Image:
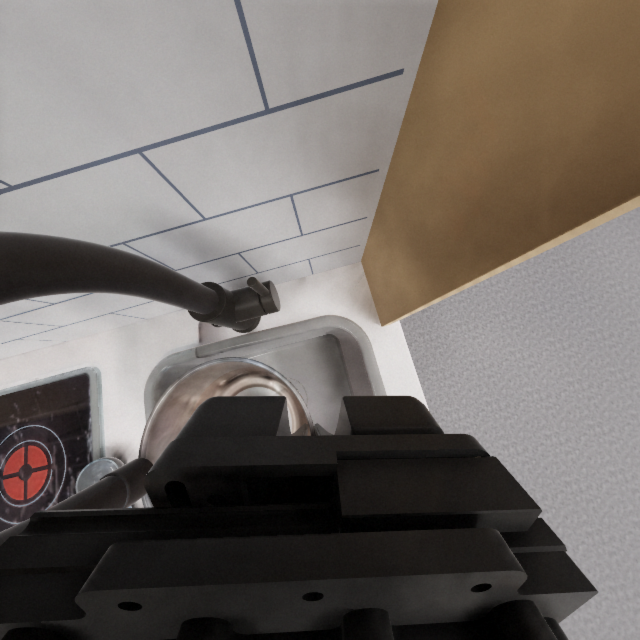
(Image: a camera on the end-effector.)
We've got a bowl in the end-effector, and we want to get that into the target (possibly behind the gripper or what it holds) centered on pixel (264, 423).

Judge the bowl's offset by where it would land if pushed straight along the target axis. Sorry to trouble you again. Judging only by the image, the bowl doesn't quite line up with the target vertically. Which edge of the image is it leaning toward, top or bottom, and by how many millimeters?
Top, 5 mm
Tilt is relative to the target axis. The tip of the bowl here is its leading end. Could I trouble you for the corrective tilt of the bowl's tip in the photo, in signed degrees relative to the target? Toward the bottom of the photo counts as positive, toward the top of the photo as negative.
-3°
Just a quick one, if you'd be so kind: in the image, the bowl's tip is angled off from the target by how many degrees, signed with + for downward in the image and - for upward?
+3°
